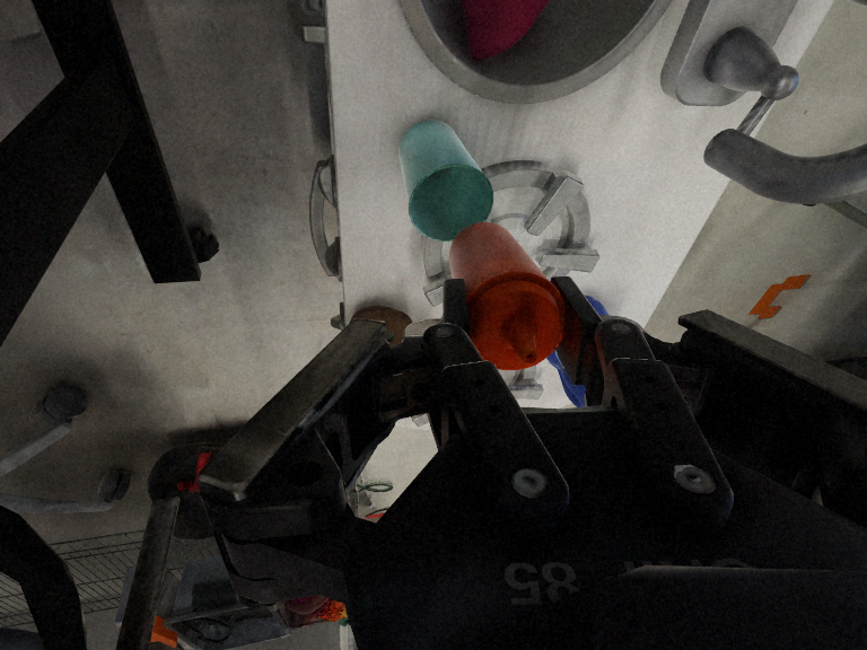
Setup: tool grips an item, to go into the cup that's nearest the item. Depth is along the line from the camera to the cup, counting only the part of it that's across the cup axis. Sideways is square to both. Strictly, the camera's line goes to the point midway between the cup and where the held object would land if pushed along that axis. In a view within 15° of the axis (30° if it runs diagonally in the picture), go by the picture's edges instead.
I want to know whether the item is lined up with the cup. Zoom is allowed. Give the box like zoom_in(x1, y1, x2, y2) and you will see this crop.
zoom_in(310, 40, 750, 480)
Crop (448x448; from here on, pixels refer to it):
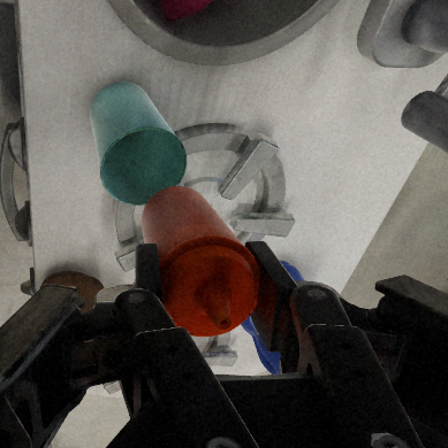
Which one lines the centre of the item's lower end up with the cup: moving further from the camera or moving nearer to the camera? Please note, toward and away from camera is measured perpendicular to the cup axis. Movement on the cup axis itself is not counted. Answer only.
nearer
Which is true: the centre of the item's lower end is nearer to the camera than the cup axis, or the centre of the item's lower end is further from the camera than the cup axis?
further
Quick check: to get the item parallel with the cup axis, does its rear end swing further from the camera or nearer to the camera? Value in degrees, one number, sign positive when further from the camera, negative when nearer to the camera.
24
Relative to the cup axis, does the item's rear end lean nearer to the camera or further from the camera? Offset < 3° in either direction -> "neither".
nearer
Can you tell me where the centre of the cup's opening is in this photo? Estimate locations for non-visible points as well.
(144, 169)
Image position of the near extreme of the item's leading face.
(162, 188)
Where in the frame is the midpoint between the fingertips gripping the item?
(198, 267)
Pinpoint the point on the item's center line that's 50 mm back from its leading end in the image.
(191, 254)
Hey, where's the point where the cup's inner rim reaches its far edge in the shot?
(157, 199)
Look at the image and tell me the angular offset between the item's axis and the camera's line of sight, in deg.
17°
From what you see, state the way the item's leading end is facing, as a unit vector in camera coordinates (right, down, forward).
[-0.02, -0.40, 0.92]
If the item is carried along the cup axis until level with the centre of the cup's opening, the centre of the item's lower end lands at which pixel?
(155, 173)
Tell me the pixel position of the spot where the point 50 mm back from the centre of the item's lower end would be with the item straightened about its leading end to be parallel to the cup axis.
(208, 294)
